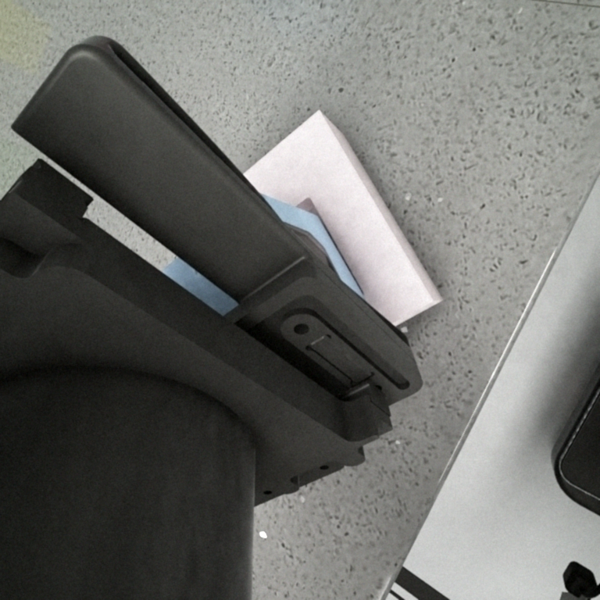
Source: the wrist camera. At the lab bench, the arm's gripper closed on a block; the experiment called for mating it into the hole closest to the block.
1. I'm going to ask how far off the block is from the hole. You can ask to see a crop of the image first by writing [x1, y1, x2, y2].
[160, 120, 470, 430]
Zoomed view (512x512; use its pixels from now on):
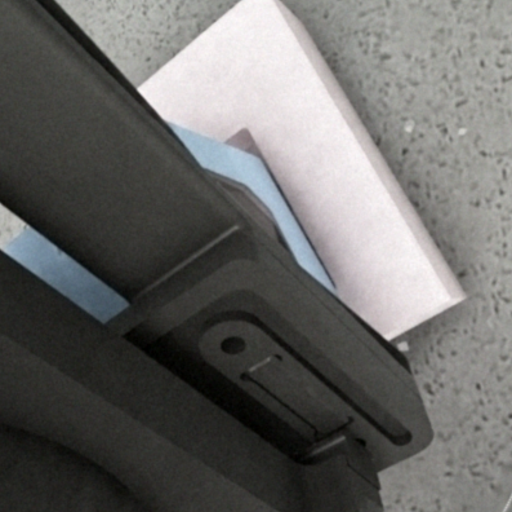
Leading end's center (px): [231, 286]
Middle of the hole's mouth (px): [217, 254]
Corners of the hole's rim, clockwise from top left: [114, 225], [246, 125], [337, 289], [189, 378]
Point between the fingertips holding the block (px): [171, 257]
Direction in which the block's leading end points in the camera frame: [0.44, -0.02, 0.90]
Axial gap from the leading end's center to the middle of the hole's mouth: 3.1 mm
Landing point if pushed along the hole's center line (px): [236, 286]
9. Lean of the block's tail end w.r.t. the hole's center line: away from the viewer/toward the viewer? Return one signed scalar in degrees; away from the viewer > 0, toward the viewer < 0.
0.0
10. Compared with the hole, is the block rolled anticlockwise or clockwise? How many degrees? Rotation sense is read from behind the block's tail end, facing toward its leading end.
0.7° anticlockwise
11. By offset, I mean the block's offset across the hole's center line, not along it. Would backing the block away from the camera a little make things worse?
No
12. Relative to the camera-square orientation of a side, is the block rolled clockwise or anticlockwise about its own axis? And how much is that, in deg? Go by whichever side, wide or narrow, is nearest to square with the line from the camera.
30.1° anticlockwise
